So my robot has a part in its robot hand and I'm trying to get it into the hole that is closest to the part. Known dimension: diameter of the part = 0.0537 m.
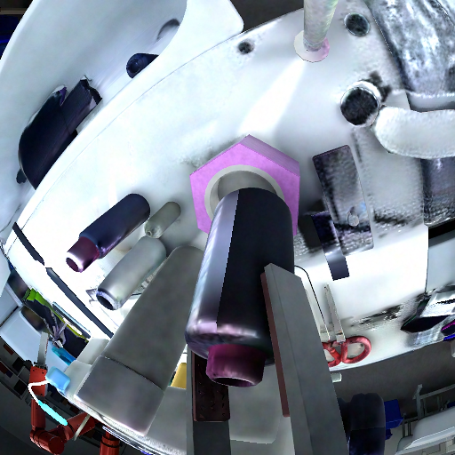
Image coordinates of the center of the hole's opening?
[243, 205]
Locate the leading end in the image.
[252, 219]
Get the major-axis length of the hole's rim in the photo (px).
72
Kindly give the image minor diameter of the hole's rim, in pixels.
63
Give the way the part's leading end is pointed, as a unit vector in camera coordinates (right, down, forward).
[0.14, -0.62, 0.77]
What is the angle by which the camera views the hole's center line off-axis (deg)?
28
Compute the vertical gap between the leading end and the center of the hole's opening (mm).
16
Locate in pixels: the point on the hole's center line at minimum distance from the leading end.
[238, 215]
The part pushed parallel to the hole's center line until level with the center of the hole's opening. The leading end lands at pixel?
[256, 208]
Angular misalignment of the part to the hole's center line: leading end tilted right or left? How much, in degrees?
9° left
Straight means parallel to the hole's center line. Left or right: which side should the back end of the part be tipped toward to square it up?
Left
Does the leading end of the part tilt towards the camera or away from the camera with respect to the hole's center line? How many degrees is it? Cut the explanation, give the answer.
5° towards
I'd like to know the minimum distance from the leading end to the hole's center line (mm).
10
